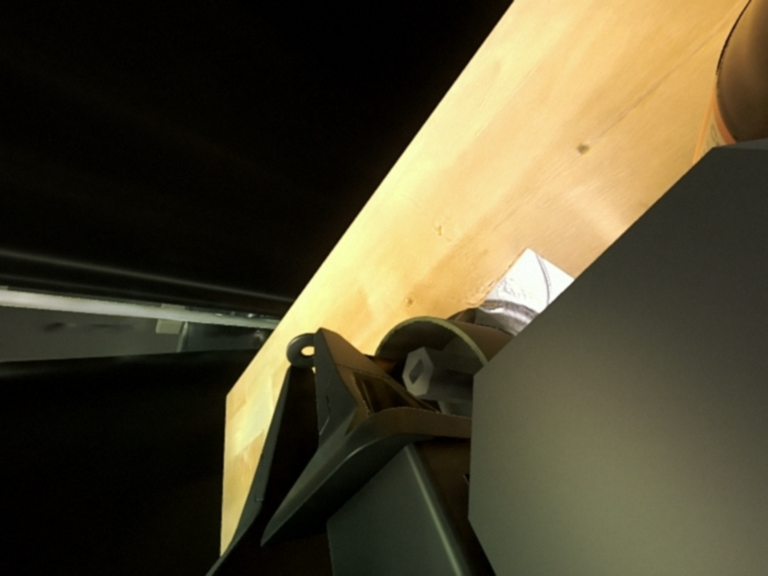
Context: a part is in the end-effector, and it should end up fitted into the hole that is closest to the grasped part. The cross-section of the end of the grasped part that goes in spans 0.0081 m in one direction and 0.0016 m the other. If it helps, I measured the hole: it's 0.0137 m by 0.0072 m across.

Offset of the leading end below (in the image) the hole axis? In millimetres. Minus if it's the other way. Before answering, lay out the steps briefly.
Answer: Leading end at [393, 366], hole at [416, 371]
Gap along the axis ≈ 13.2 mm
Pushed straight in, it lands at [413, 370]
Its miss has a component of 0.8 px toward the top of the picture
Scale that way ≈ 1.9 px/mm
Offset = 0.8 / 1.9 = 0.4 mm
Answer: -0.4
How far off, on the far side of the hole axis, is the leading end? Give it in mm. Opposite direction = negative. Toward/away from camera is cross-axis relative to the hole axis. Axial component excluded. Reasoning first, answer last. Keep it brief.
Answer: Leading end at [393, 366], hole at [416, 371]
Gap along the axis ≈ 13.2 mm
Pushed straight in, it lands at [413, 370]
Its miss has a component of 3.3 px further from the camera
Scale that way ≈ 1.08 px/mm
Offset = 3.3 / 1.08 = 3.1 mm
Answer: 3.1
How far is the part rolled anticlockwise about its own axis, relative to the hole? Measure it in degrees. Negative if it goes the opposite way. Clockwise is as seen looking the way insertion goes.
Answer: 4
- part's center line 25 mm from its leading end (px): [350, 358]
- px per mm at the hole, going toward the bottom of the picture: 1.9
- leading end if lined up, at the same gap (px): [396, 367]
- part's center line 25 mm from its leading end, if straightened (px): [350, 358]
